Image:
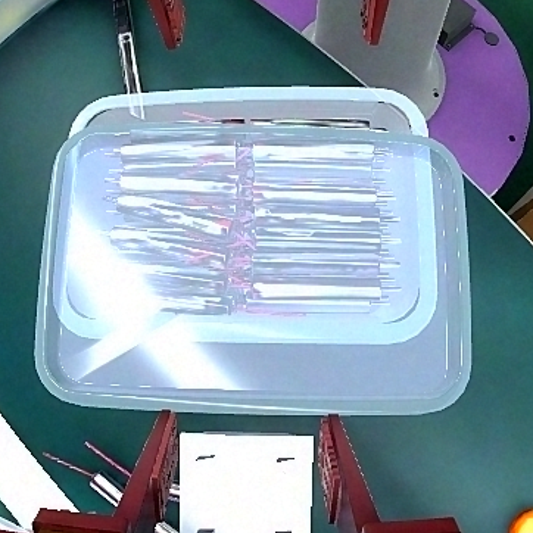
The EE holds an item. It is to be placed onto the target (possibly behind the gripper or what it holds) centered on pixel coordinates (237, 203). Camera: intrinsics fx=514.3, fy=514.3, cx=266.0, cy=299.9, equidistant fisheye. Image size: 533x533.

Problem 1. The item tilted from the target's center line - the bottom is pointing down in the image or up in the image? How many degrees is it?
1.1° down
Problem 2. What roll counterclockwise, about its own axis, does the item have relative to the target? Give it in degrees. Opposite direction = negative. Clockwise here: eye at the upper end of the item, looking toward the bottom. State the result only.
-0.4
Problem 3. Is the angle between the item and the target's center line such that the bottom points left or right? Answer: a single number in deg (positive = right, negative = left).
-5.6
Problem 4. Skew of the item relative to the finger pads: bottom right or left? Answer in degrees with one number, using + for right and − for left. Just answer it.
-0.5
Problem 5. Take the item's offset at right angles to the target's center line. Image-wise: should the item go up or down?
Up
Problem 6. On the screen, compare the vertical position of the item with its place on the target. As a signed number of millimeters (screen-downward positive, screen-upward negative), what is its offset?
+30.8 mm
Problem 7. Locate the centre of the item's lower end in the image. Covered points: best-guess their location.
[255, 265]
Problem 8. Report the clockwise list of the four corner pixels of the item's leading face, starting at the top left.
[64, 133], [454, 145], [464, 413], [38, 402]
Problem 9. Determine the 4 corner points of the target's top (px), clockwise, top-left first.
[73, 98], [423, 89], [438, 341], [48, 334]
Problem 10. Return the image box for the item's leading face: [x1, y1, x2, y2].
[38, 133, 464, 413]
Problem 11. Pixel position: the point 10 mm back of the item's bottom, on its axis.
[256, 259]
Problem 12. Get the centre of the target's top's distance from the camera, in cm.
23.2 cm
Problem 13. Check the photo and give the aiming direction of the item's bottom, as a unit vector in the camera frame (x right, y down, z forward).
[-0.03, 0.14, 0.99]
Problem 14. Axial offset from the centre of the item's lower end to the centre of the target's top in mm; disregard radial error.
12.6 mm
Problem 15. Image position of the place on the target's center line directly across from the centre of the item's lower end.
[234, 194]
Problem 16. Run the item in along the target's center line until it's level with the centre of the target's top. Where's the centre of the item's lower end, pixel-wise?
[258, 270]
